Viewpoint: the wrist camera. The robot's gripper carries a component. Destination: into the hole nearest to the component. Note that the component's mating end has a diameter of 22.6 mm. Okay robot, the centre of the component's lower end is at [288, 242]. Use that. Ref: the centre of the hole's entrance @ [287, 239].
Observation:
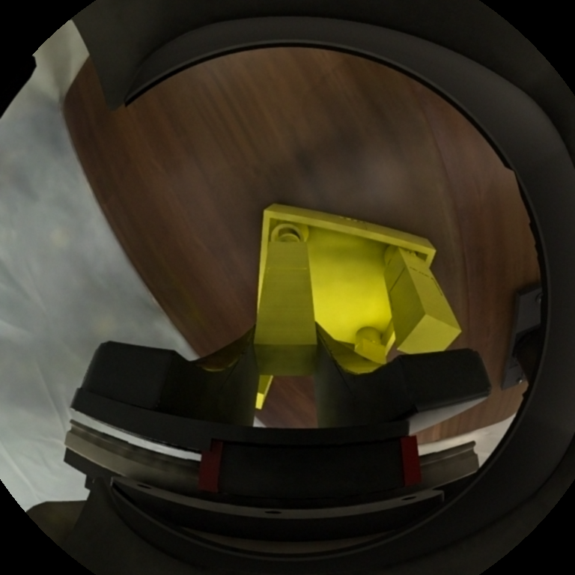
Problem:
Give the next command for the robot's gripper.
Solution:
Swing the component's tail end 13.1° to the left and 7.4° toward the top of the picture, pivoting on its leading end. Shift the component 3 mm to the left. Then slide it straight in.

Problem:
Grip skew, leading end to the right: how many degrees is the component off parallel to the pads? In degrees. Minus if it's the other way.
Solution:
-0.4
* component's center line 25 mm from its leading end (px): [288, 257]
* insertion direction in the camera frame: [0.24, -0.51, 0.82]
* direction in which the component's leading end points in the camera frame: [0.01, -0.63, 0.77]
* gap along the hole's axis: 6 mm
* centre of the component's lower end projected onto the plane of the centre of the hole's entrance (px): [289, 240]
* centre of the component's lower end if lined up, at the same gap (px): [285, 242]
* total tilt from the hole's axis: 15.1°
